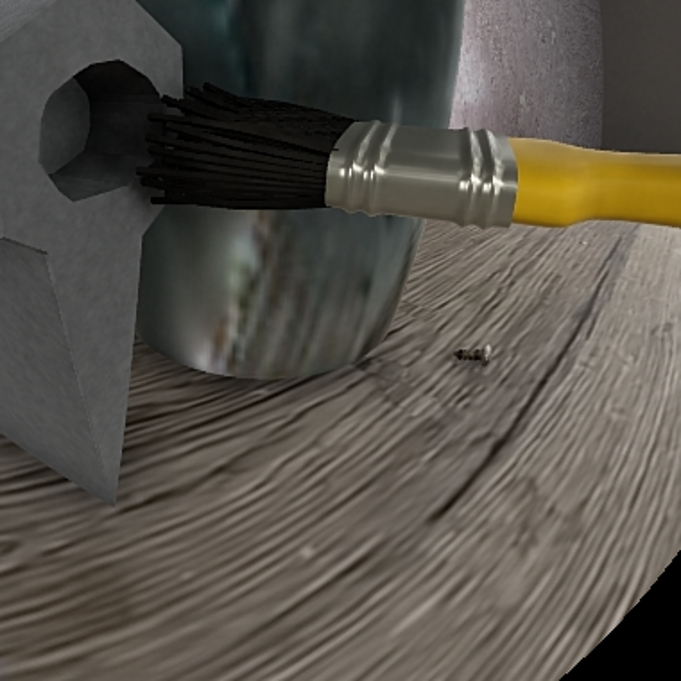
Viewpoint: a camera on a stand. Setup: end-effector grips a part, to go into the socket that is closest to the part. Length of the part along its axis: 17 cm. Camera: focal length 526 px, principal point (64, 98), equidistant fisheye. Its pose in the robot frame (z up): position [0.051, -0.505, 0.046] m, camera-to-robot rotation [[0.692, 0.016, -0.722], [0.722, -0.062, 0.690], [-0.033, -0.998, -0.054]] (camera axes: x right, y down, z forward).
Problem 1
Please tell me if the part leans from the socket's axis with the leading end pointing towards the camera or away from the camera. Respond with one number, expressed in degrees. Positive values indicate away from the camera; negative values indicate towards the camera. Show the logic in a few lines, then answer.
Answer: If it were straight, the part would be seen about 56° from end-on
It's seen about 62° from end-on
Its rear end leans 62 - 56 = 6° away from the camera, so its leading end points towards the camera
Answer: -6

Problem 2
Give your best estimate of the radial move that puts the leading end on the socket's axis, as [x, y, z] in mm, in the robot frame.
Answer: [0.0, -15.9, 4.0]

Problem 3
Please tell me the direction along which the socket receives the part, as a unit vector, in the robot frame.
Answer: [-1.00, 0.00, 0.00]

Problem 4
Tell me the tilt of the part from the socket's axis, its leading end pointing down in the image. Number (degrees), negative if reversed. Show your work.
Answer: Leading end at (173, 140)
50 mm back along its center line: (461, 171)
If it were straight, that would be at (463, 159)
The difference has a component of 12.5 px down in the image
At about 7.14 px/mm, that's 12.5 / 7.14 = 1.8 mm
Its rear end leans asin(1.8 / 50) = 2° that way, so its leading end points up in the image
Answer: -2

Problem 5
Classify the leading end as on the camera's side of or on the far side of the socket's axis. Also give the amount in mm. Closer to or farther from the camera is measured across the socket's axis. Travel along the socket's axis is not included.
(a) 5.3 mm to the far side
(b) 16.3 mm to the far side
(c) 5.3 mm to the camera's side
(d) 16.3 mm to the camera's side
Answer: b

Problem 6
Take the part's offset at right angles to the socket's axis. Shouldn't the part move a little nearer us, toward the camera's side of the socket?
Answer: Yes

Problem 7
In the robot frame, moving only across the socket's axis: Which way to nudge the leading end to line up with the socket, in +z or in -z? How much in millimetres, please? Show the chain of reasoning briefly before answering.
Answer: Move down in the image ≈ -1.5 mm, along [0.00, -0.16, -0.99]
Move away from the camera ≈ -16.3 mm, along [0.00, 0.99, -0.16]
z: -1.5 × -0.99 + -16.3 × -0.16 = 4.1 mm
Answer: 4.1 mm +z
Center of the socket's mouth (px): (108, 126)
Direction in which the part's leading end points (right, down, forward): [-0.76, -0.06, 0.65]
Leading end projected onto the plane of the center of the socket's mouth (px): (166, 139)
